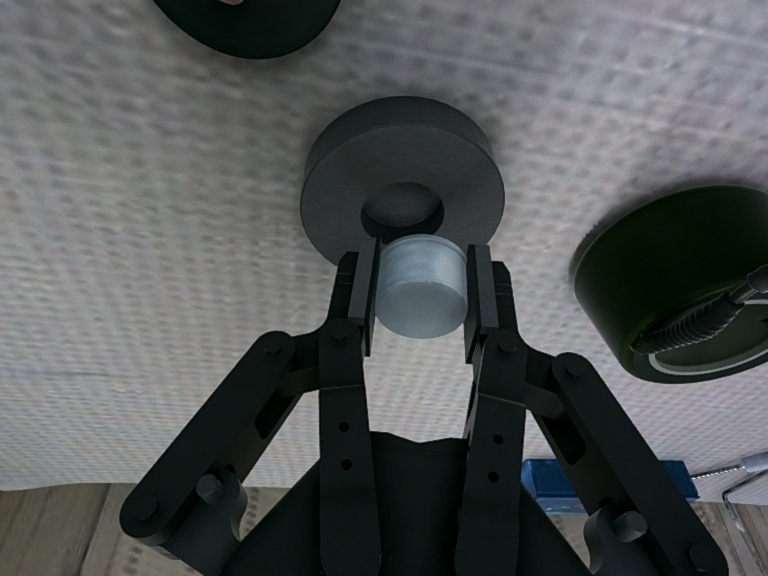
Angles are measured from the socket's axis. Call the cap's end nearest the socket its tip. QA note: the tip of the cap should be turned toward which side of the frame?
Left

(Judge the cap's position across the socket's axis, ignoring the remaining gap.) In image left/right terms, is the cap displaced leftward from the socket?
No

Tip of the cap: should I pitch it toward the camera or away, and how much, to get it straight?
Toward, 2°

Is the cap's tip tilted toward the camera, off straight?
No.
